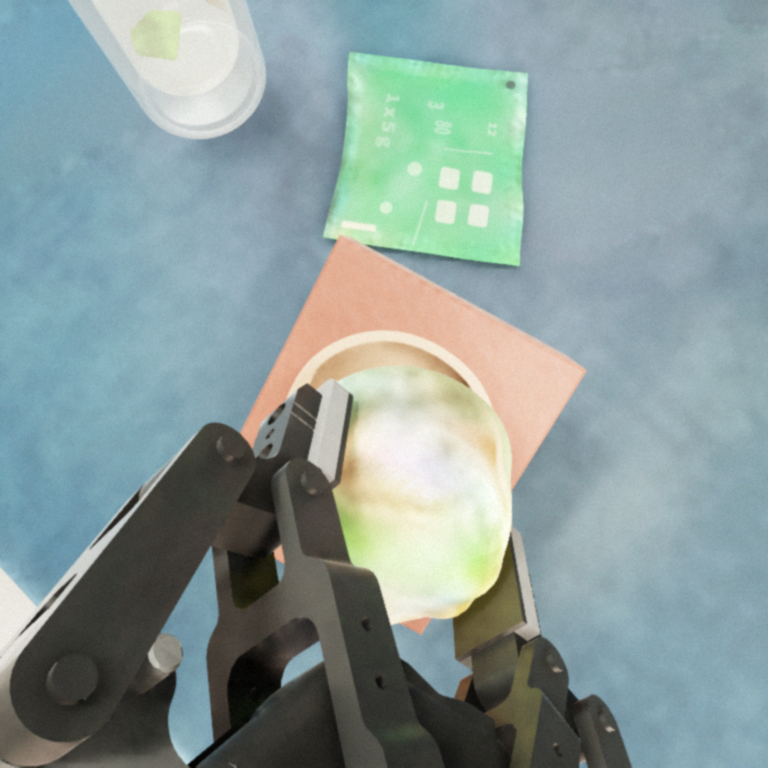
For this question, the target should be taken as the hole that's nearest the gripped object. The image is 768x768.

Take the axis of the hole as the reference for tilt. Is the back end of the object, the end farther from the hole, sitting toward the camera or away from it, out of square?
Away from it
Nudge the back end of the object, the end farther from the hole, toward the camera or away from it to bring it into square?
Toward the camera
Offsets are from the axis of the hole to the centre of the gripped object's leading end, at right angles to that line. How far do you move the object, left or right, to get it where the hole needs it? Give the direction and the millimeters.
5.7 mm left
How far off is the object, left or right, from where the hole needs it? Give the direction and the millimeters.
5.7 mm right
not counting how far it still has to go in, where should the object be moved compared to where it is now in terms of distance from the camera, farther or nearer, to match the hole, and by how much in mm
farther, 4.4 mm
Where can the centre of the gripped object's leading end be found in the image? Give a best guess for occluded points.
[404, 445]
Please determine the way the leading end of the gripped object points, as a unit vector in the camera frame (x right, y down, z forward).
[0.09, -0.57, 0.82]
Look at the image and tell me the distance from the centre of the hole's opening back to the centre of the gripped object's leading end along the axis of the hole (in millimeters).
22.2 mm
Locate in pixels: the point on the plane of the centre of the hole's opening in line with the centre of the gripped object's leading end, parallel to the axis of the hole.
[406, 425]
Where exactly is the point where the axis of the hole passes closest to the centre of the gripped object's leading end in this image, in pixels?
[383, 457]
